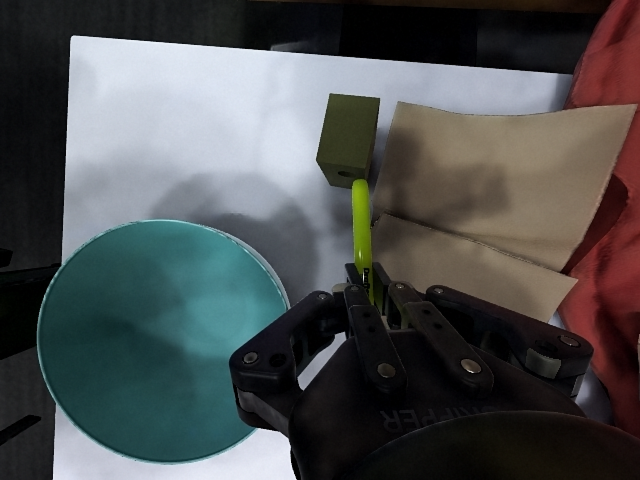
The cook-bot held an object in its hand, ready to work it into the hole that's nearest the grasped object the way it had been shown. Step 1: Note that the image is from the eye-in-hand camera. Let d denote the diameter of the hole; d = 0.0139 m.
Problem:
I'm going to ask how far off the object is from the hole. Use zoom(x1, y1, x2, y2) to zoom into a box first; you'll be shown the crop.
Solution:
zoom(310, 150, 410, 250)
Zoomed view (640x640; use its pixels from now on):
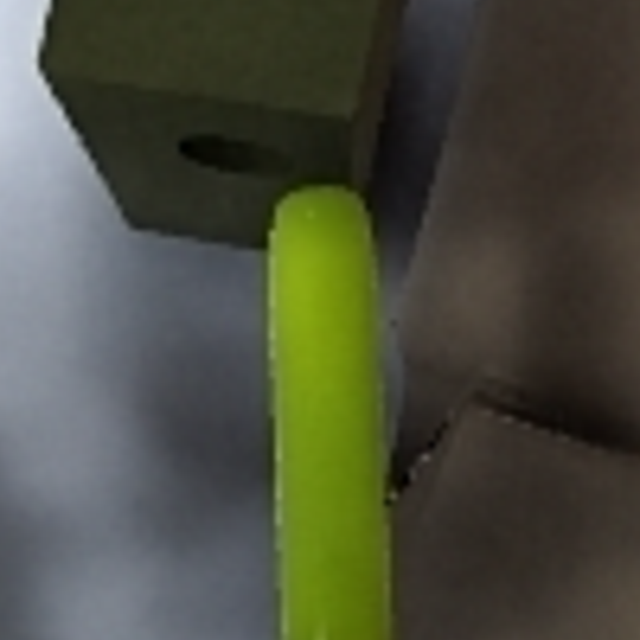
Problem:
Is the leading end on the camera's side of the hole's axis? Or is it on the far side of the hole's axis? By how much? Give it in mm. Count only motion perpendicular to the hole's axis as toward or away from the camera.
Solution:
Unclear from this view: probably between 10.0 mm to the camera's side and 1.0 mm to the far side. I'd look again from closer, or from another side.
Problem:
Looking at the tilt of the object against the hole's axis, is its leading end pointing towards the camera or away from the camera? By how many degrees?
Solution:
0.4 deg away
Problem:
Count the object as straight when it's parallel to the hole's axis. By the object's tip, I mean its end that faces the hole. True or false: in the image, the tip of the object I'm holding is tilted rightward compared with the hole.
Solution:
False
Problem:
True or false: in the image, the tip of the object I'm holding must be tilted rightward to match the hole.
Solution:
True
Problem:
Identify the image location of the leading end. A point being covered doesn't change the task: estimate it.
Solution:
(318, 193)
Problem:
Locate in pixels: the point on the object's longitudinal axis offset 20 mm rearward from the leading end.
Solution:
(326, 374)
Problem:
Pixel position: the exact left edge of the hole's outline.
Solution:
(176, 146)
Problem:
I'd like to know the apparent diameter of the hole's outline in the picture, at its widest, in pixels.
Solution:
122
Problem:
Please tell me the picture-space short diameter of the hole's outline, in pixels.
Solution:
34
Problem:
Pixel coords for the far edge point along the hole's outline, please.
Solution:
(234, 173)
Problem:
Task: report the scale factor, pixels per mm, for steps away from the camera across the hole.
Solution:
2.4
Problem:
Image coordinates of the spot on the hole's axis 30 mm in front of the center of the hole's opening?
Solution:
(181, 414)
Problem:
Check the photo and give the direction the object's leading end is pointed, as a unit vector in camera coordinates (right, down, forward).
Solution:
[-0.05, -1.00, 0.00]
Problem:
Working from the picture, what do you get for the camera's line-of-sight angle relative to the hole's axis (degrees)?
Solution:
74.7
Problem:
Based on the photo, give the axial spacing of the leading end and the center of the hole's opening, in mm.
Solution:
3.6
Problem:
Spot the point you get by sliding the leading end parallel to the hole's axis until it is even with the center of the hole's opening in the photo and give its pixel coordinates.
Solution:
(325, 161)
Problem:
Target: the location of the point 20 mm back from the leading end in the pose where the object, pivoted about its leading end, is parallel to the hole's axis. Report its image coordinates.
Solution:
(280, 371)
